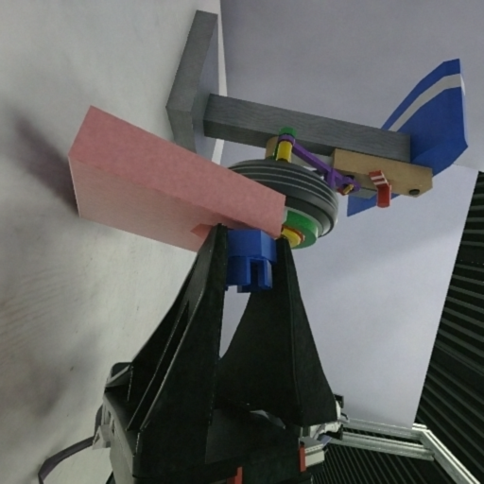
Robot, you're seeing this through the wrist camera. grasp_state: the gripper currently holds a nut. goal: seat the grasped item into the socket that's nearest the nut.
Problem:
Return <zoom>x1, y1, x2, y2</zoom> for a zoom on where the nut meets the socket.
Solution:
<zoom>140, 140, 380, 380</zoom>
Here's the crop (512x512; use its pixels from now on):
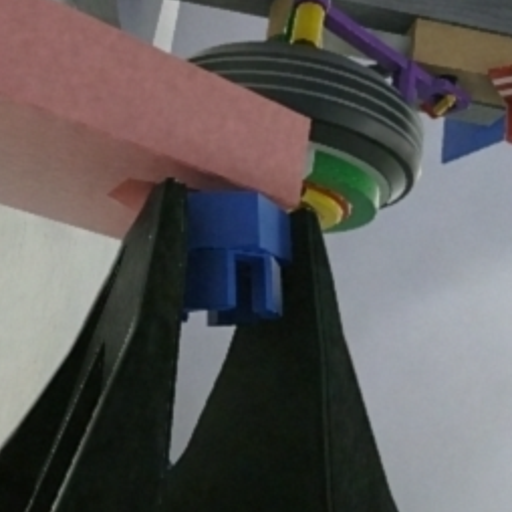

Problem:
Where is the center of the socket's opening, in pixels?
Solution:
(169, 204)

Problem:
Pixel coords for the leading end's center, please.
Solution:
(218, 214)

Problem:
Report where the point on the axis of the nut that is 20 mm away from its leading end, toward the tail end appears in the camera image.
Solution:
(219, 299)

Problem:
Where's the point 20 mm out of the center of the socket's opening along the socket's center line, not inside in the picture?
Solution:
(154, 275)

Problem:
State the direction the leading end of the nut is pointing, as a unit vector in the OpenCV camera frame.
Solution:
[-0.01, -0.94, 0.33]

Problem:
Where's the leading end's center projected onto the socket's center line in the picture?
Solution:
(164, 229)

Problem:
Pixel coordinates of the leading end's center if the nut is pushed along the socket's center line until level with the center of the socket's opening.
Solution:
(223, 186)

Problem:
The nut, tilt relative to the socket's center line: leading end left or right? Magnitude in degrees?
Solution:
Left, 10.4 deg

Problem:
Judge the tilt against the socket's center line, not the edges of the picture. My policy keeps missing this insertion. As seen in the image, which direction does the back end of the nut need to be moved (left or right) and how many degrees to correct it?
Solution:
Left, 10.4 degrees

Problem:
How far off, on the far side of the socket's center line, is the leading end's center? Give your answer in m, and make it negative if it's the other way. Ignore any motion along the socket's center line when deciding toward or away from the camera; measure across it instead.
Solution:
-0.021

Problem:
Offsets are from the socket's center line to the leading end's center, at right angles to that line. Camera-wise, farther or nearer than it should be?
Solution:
Nearer

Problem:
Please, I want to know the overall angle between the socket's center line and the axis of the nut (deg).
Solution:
10.7 deg
